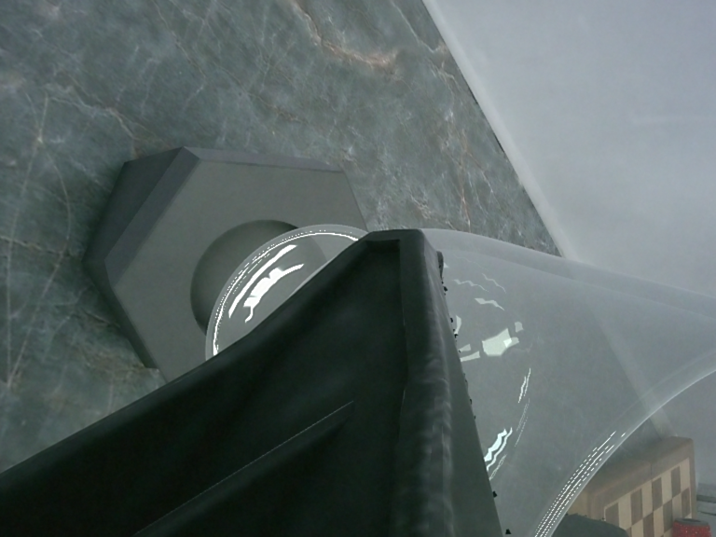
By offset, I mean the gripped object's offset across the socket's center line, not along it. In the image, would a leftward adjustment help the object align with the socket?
No
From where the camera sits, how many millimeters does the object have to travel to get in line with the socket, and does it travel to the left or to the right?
17.6 mm, to the right
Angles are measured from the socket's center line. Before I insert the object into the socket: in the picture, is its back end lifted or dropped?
Lifted
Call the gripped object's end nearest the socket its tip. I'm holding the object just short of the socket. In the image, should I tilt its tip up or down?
Up
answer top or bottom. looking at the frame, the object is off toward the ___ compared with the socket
top
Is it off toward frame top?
Yes
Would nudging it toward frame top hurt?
Yes
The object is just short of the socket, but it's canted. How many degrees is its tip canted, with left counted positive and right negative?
+3°
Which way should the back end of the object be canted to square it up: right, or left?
It should be canted left.
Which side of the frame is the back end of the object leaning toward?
Right
